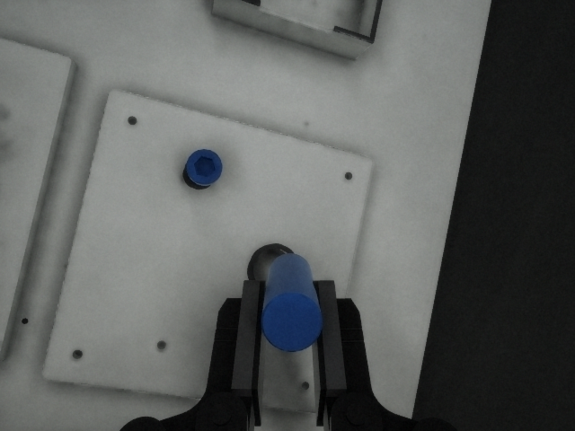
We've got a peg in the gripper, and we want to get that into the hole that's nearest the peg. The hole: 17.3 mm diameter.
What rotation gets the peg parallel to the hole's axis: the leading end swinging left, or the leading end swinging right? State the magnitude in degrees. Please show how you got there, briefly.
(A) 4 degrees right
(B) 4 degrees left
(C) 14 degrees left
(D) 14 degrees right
Leading end at (290, 274)
50 mm back along its center line: (290, 322)
If it were straight, that would be at (335, 296)
The difference has a component of 43.1 px left
At about 3.68 px/mm, that's 43.1 / 3.68 = 11.7 mm
Its tail end leans asin(11.7 / 50) = 14° that way, so its leading end points right
Final answer: C

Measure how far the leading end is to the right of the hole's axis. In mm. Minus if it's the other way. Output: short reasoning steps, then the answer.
Leading end at (290, 274), hole at (274, 269)
Gap along the axis ≈ 18.9 mm
Pushed straight in, it lands at (279, 268)
Its miss has a component of 4.8 px right
Scale that way ≈ 2.38 px/mm
Offset = 4.8 / 2.38 = 2.0 mm
Final answer: 2.0

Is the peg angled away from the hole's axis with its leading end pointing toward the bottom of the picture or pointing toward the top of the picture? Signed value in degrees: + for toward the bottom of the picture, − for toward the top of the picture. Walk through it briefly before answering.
Leading end at (290, 274)
50 mm back along its center line: (290, 322)
If it were straight, that would be at (335, 296)
The difference has a component of 25.8 px toward the bottom of the picture
At about 3.84 px/mm, that's 25.8 / 3.84 = 6.7 mm
Its tail end leans asin(6.7 / 50) = 8° that way, so its leading end points toward the top of the picture
Final answer: -8

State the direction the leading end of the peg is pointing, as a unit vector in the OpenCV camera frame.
[0.00, -0.12, 0.99]

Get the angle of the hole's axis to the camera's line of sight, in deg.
13 degrees

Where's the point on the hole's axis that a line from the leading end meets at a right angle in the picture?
(284, 275)
